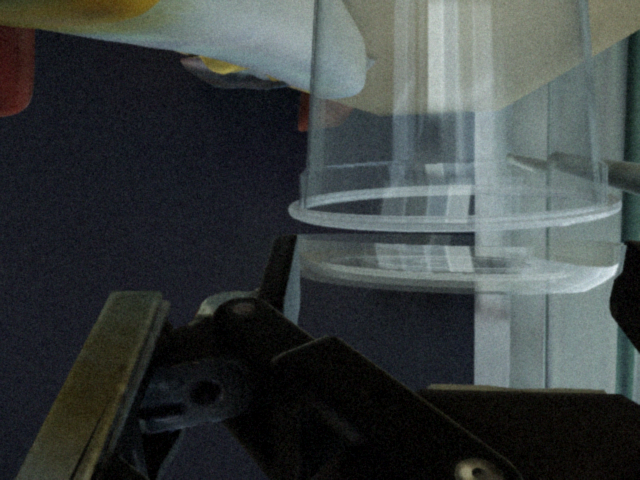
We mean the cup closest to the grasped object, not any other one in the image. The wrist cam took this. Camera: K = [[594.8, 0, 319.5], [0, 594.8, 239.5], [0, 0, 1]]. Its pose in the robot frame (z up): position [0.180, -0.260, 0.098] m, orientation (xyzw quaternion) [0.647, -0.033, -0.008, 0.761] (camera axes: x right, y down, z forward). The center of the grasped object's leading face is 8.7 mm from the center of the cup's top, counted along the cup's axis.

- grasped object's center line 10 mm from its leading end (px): [444, 272]
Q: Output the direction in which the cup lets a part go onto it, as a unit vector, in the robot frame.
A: [0.00, 0.00, -1.00]
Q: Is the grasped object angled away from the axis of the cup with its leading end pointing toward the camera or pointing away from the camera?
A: away
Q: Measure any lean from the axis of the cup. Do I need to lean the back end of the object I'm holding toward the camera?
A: No.
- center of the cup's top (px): [445, 209]
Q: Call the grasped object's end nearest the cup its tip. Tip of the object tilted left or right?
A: Right
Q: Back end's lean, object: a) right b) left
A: b
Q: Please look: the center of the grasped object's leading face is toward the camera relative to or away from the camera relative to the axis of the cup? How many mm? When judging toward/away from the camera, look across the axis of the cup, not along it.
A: Can't tell exactly from this view: probably between 2.0 mm toward and 9.0 mm away. A closer look or another angle would help.
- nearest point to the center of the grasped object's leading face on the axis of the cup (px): [445, 238]
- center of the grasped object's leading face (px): [445, 238]
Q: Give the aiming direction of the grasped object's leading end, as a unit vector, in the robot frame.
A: [0.05, -0.13, -0.99]
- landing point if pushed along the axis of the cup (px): [445, 209]
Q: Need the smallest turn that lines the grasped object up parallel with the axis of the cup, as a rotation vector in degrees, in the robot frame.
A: [7, 3, 0]
